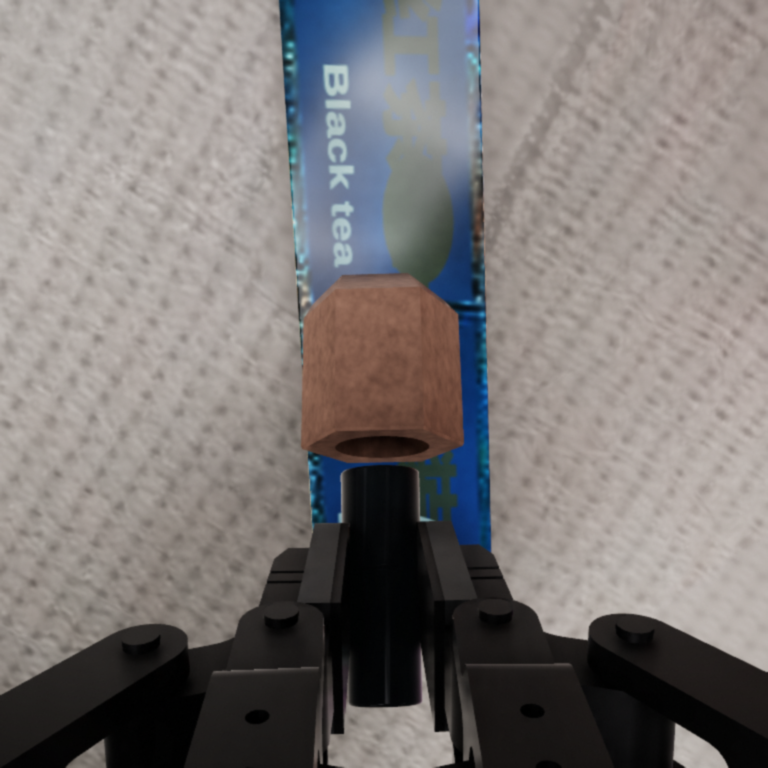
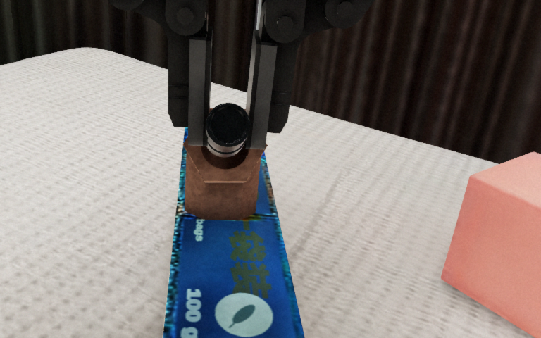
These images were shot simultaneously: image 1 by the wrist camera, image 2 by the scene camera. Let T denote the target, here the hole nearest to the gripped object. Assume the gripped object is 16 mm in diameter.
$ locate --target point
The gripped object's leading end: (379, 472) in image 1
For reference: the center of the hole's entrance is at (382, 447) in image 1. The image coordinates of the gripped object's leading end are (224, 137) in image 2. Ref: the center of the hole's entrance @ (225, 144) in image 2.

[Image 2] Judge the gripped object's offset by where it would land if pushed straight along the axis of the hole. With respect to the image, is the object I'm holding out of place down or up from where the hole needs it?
up
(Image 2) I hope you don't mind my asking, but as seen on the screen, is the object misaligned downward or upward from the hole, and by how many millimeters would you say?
Upward, 2.5 mm
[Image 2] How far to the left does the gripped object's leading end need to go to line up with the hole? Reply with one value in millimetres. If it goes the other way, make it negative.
-0.5
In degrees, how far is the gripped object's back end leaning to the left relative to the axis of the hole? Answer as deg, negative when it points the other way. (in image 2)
-0.6
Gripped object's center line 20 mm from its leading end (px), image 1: (382, 572)
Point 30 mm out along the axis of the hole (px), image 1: (384, 595)
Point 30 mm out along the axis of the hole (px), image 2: (227, 137)
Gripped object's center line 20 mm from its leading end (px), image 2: (226, 132)
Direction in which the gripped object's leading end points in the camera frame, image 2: [-0.11, 0.03, 0.99]
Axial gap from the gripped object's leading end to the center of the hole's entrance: 5.8 mm
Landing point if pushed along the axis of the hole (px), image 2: (224, 138)
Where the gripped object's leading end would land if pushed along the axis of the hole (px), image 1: (379, 444)
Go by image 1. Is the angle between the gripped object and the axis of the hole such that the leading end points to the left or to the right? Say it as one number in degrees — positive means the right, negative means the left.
-0.6
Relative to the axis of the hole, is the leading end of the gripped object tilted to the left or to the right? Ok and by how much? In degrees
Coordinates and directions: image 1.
Left, 0.6 deg
